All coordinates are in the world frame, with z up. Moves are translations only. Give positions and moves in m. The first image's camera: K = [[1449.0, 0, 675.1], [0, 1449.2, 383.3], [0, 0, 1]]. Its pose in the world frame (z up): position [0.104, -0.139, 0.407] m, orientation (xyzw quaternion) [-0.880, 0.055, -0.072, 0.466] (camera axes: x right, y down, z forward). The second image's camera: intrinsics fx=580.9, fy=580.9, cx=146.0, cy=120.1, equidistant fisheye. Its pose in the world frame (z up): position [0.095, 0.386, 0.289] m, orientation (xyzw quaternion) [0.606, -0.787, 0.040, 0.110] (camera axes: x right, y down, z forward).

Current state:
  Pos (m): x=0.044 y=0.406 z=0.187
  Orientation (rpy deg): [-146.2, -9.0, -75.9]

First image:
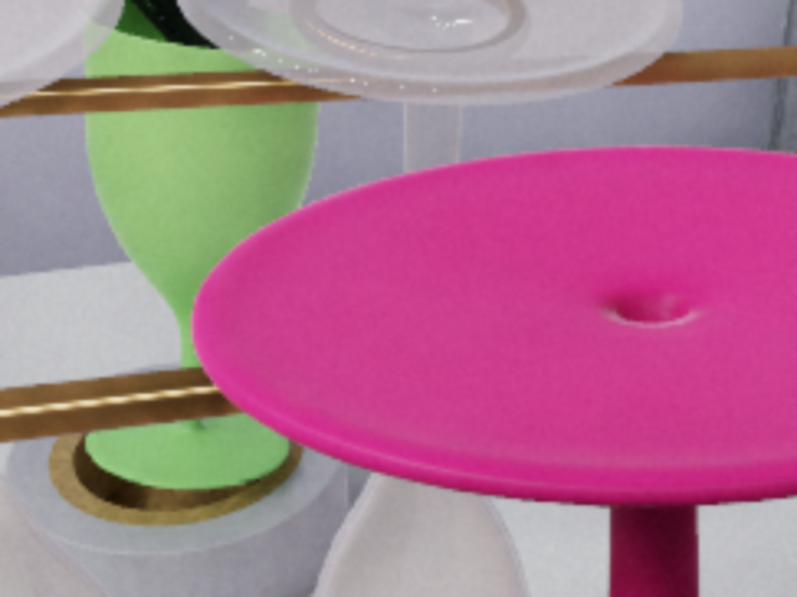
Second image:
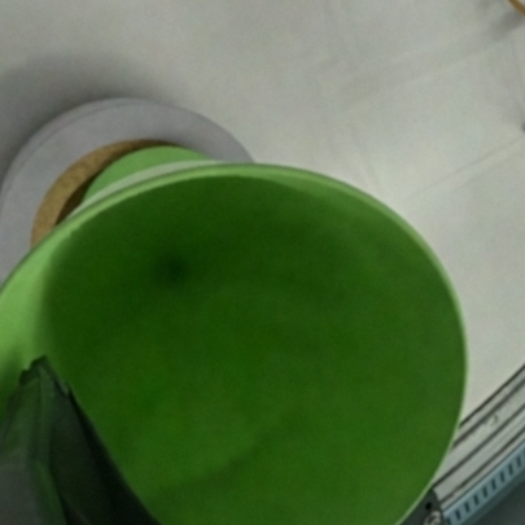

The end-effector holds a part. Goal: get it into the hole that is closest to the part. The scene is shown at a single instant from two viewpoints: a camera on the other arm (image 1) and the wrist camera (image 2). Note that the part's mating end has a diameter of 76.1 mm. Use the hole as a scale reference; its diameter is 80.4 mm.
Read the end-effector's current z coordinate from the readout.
0.187 m
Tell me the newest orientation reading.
[-146.2, -9.0, -75.9]
